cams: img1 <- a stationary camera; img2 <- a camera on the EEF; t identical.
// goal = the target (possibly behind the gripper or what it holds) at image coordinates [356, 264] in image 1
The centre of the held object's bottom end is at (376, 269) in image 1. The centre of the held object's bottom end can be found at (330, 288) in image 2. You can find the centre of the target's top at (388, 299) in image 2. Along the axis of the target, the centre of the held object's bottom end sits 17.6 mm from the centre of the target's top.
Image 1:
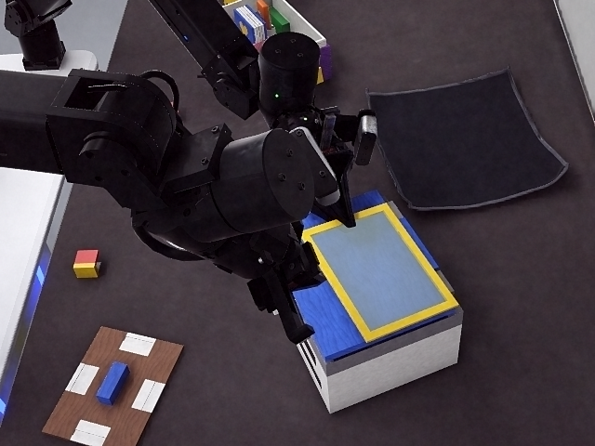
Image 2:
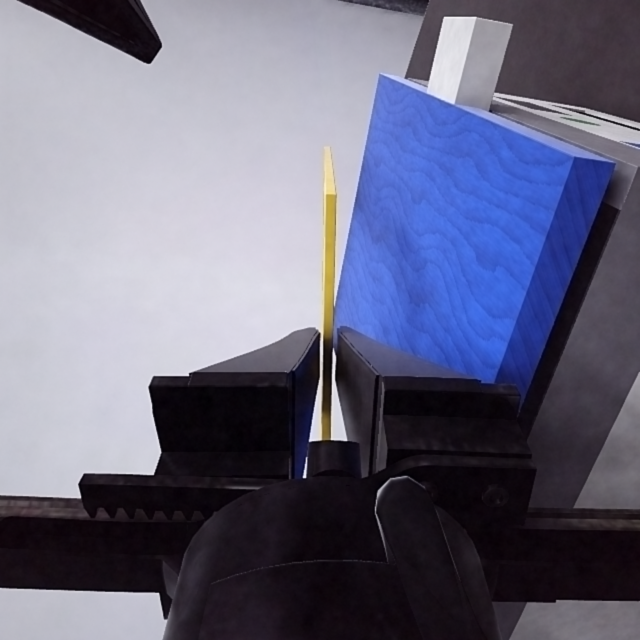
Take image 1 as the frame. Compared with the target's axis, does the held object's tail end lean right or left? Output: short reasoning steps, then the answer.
Leading end at (376, 269)
10 mm back along its center line: (378, 263)
If it were straight, that would be at (376, 262)
The difference has a component of 1.9 px right
At about 1.01 px/mm, that's 1.9 / 1.01 = 1.9 mm
Its tail end leans asin(1.9 / 10) = 11° that way, so its leading end points left
So: right
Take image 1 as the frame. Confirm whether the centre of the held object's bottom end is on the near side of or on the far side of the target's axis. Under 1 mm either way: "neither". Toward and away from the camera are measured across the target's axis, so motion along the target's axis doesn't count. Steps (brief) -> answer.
Image 1: leading end at (376, 269), target at (356, 264)
Image 2: leading end at (330, 288), target at (388, 299)
Let g be the gap along the axis, d the offset away from image 1's camera, and s the offset to the right in image 1
s ≈ 20.2 mm
In image 1 it looks -5.3 mm out along the axis: 0.63 g + 0.77 d - 0.01 s = -5.3
In image 2 it looks 25.2 mm out along the axis: 0.96 g - 0.19 d + 0.22 s = 25.2
Solving: g = 17.5 mm, d = -20.9 mm
So: near side
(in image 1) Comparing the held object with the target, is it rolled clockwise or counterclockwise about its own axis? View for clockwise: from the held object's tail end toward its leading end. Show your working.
Across its leading end, its midline runs from (331, 285) to (420, 253)
Matched to the target, that would run from (329, 282) to (422, 256)
So it's rolled about 5° counterclockwise
So: counterclockwise
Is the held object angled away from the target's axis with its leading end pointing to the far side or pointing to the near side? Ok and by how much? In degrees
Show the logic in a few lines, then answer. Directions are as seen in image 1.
Leading end at (376, 269)
10 mm back along its center line: (378, 263)
If it were straight, that would be at (376, 262)
The difference has a component of 0.4 px to the near side
At about 0.78 px/mm, that's 0.4 / 0.78 = 0.5 mm
Its tail end leans asin(0.5 / 10) = 3° that way, so its leading end points to the far side
So: 3 deg to the far side
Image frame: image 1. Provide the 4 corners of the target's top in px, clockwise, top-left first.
(259, 229), (383, 186), (464, 303), (324, 357)
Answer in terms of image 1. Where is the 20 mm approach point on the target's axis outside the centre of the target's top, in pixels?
(356, 252)
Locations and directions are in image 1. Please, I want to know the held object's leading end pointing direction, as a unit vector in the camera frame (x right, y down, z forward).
[-0.11, 0.62, 0.77]
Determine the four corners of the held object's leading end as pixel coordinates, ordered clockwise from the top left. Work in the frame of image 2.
(330, 146), (336, 194), (329, 493), (326, 335)
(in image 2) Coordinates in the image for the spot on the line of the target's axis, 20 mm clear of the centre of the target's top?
(337, 294)
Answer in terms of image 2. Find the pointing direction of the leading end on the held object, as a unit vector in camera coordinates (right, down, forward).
[1.00, 0.01, 0.00]
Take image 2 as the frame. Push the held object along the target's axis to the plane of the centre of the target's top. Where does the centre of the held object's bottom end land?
(369, 292)
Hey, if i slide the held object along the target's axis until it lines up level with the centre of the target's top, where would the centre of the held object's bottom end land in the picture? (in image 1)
(376, 280)
